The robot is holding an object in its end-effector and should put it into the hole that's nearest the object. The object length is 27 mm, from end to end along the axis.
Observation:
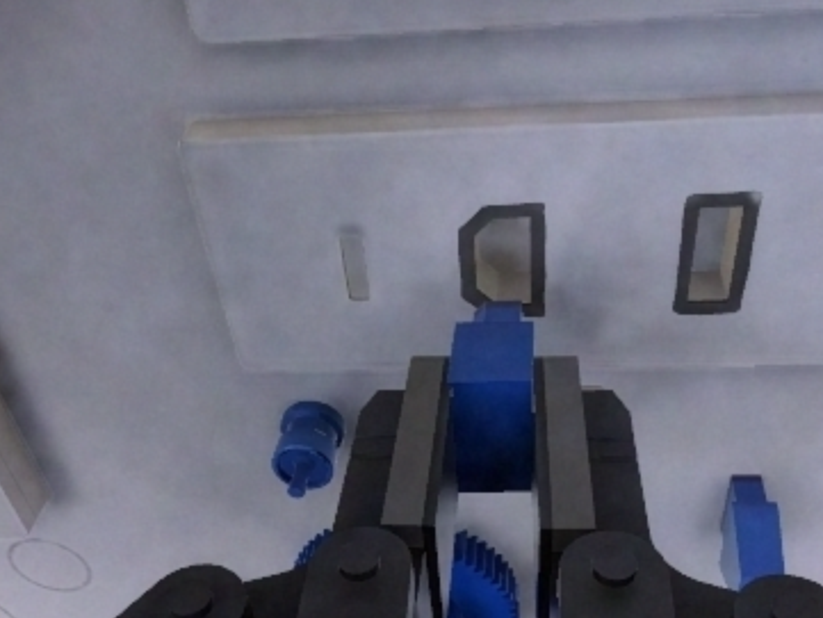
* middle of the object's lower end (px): (498, 343)
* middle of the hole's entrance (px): (503, 263)
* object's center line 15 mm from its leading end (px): (496, 393)
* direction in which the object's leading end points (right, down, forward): [0.09, -0.62, 0.78]
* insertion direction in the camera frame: [0.09, -0.68, 0.72]
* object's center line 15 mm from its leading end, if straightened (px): (495, 400)
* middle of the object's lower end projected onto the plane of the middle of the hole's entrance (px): (501, 289)
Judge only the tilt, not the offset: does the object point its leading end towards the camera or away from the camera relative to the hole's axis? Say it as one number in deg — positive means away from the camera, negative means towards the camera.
5
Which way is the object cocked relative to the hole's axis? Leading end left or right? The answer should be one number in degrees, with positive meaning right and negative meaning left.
0
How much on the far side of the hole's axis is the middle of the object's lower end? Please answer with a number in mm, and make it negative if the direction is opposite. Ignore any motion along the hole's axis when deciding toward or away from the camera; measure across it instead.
5.6
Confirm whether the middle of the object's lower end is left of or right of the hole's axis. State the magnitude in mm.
left, 0.1 mm
